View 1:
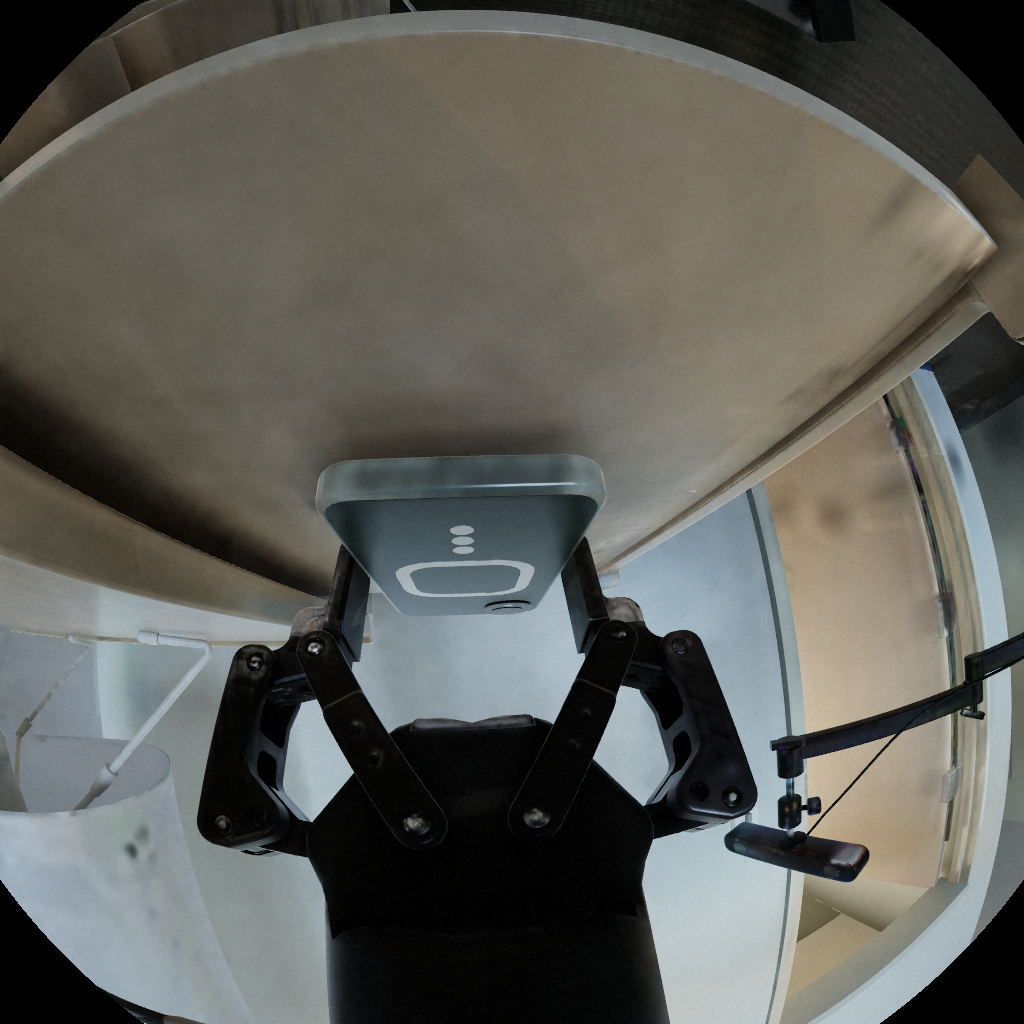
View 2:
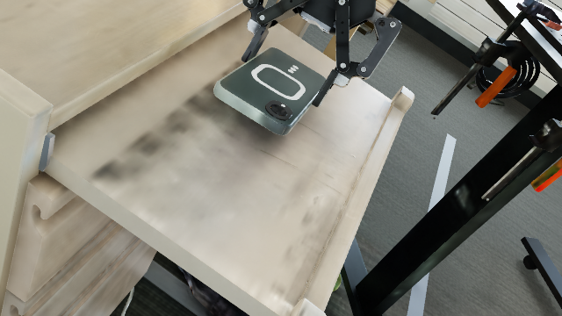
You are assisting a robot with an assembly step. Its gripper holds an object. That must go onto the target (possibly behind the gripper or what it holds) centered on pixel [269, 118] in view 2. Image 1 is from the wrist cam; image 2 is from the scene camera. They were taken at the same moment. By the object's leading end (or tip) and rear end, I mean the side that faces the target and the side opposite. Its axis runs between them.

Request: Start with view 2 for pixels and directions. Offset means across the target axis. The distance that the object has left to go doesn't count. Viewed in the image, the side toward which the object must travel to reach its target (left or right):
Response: Right
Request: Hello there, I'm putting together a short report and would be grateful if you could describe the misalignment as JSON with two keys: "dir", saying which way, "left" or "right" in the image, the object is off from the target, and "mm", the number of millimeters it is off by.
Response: {"dir": "left", "mm": 9}
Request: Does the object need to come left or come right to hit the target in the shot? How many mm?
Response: Right, 9 mm
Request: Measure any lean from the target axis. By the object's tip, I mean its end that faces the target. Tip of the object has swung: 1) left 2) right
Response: 2
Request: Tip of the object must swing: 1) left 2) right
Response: 1
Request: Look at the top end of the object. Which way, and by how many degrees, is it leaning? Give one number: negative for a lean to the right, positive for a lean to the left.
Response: +3°
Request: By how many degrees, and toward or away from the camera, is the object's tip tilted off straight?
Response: 7 degrees, toward the camera.
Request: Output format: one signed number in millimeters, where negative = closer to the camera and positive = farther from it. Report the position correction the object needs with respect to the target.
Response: -22
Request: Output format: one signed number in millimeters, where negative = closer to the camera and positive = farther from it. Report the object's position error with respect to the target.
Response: 22
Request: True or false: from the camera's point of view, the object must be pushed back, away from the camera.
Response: False
